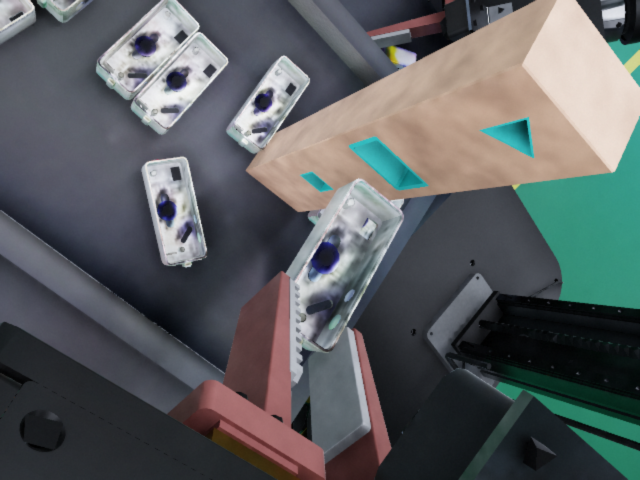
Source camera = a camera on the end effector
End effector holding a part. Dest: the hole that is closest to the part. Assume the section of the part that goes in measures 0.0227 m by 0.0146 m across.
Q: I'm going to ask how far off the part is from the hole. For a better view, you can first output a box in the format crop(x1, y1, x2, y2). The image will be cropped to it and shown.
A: crop(180, 0, 570, 390)
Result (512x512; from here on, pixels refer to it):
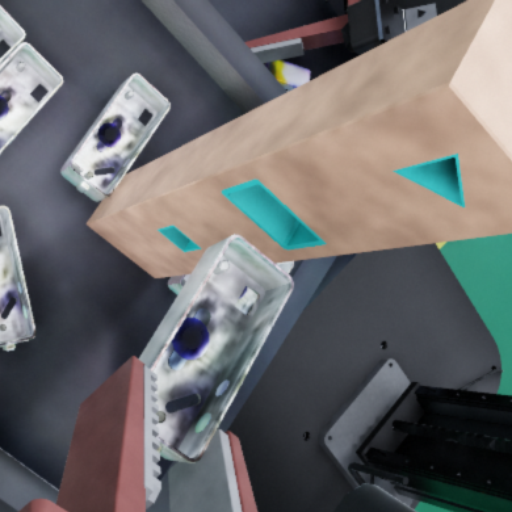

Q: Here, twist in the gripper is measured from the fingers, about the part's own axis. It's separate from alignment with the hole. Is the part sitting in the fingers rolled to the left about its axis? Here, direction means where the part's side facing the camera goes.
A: Yes

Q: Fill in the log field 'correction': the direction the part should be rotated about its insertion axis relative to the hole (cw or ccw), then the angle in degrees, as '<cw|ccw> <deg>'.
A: cw 6.6

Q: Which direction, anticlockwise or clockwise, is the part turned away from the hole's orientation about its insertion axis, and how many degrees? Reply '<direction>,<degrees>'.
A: anticlockwise,6.6

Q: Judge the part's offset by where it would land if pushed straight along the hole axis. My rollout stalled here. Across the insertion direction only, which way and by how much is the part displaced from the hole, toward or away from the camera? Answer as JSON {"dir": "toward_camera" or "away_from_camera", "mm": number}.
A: {"dir": "toward_camera", "mm": 14.1}

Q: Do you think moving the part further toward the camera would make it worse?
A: Yes

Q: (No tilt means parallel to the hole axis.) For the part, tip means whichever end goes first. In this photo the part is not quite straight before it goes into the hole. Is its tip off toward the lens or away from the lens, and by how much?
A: Away from the lens, 4.9°

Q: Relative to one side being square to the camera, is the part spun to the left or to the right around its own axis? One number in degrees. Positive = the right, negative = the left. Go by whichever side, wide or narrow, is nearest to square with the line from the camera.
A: 19.2

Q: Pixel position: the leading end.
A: (254, 258)

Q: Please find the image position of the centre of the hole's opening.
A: (272, 217)

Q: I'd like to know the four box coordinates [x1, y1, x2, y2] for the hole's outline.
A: [226, 184, 319, 246]

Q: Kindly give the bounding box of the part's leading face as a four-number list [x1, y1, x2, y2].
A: [215, 229, 296, 285]

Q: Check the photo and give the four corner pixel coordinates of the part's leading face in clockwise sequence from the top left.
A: (215, 242), (240, 229), (296, 275), (268, 285)

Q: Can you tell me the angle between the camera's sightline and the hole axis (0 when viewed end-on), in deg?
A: 63.9

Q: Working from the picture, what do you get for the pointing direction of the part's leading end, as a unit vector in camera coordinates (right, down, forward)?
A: [0.49, -0.80, 0.34]

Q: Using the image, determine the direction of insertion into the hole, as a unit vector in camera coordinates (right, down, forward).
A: [0.50, -0.82, 0.26]

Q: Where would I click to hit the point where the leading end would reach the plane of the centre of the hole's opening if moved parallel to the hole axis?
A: (289, 201)

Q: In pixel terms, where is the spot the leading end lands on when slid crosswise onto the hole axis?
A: (239, 271)
